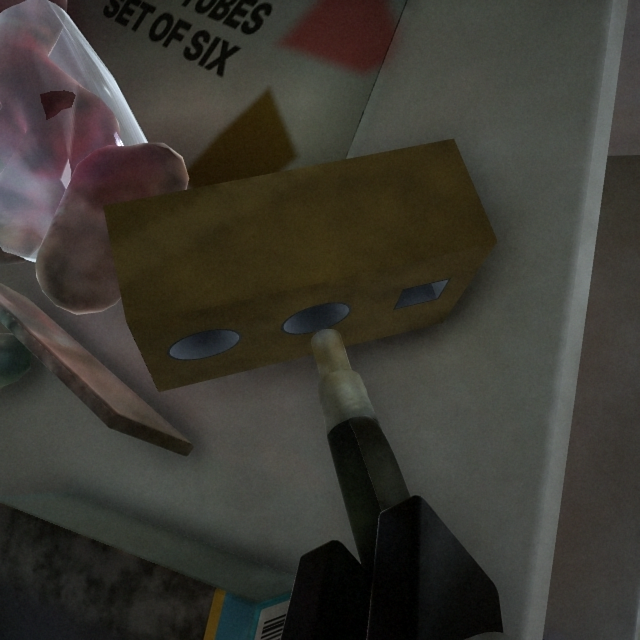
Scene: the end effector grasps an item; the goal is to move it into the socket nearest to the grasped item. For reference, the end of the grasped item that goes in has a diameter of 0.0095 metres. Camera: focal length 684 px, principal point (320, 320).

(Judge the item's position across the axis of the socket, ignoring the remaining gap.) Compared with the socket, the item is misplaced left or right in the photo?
Right
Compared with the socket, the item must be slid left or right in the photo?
Left
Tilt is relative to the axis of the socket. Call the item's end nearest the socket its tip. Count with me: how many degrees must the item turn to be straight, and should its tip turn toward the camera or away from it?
20 degrees, toward the camera.
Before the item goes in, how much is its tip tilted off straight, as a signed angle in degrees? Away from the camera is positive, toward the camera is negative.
+20°
